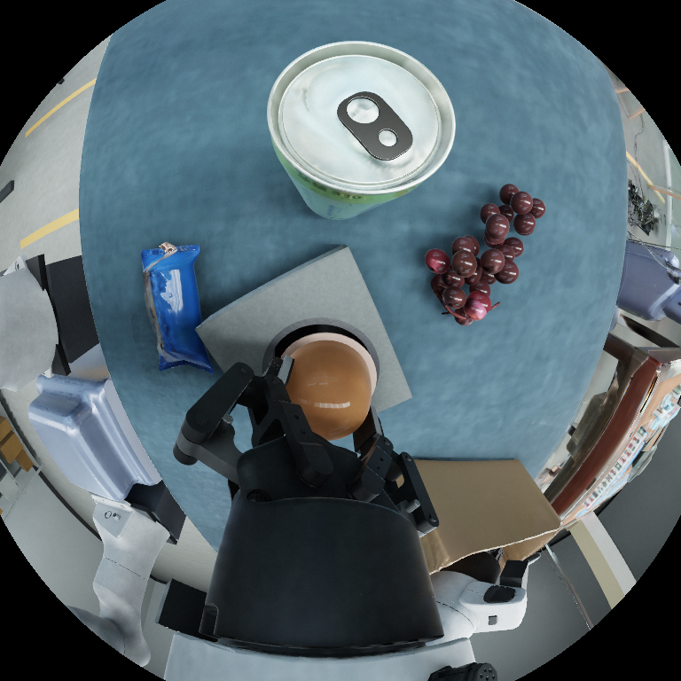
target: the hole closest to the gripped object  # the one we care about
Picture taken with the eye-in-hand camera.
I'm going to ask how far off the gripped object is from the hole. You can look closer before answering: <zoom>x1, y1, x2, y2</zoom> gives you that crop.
<zoom>210, 250, 410, 450</zoom>
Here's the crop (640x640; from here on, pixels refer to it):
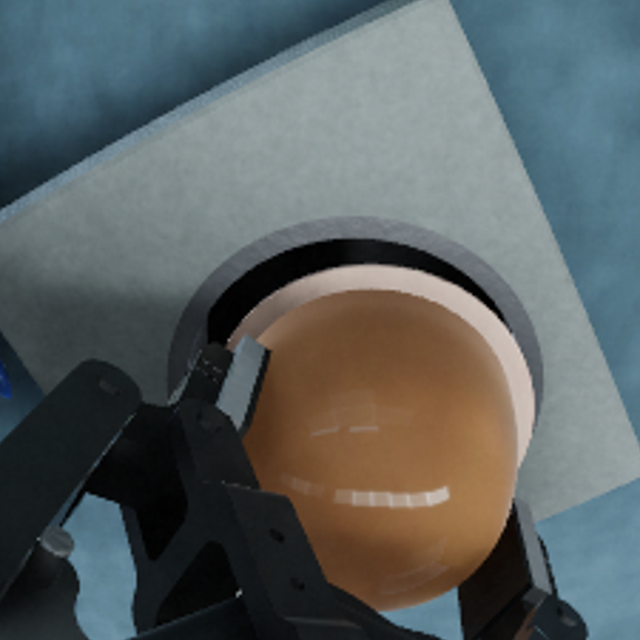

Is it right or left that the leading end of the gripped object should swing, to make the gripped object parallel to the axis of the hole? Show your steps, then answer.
Leading end at (372, 417)
50 mm back along its center line: (370, 540)
If it were straight, that would be at (377, 548)
The difference has a component of 6.6 px left
At about 5.02 px/mm, that's 6.6 / 5.02 = 1.3 mm
Its rear end leans asin(1.3 / 50) = 1° that way, so its leading end points right
Answer: left

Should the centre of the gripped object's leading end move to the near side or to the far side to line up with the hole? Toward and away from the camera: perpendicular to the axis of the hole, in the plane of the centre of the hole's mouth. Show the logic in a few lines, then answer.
Leading end at (372, 417), hole at (355, 397)
Gap along the axis ≈ 4.2 mm
Pushed straight in, it lands at (371, 408)
Its miss has a component of 10.7 px to the far side
Scale that way ≈ 3.37 px/mm
Offset = 10.7 / 3.37 = 3.2 mm
Answer: near side

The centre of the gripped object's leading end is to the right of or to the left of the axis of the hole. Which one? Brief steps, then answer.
Leading end at (372, 417), hole at (355, 397)
Gap along the axis ≈ 4.2 mm
Pushed straight in, it lands at (371, 408)
Its miss has a component of 16.5 px right
Scale that way ≈ 3.95 px/mm
Offset = 16.5 / 3.95 = 4.2 mm
Answer: right

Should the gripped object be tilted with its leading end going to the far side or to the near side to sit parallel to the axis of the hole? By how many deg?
near side, 3 degrees

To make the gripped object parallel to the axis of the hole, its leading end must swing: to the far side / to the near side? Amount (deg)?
near side, 3 degrees
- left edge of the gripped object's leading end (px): (212, 415)
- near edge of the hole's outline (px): (352, 237)
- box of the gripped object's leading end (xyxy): [211, 264, 532, 543]
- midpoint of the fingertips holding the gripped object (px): (368, 454)
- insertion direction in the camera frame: [-0.07, -0.40, 0.91]
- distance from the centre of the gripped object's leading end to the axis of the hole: 5.2 mm
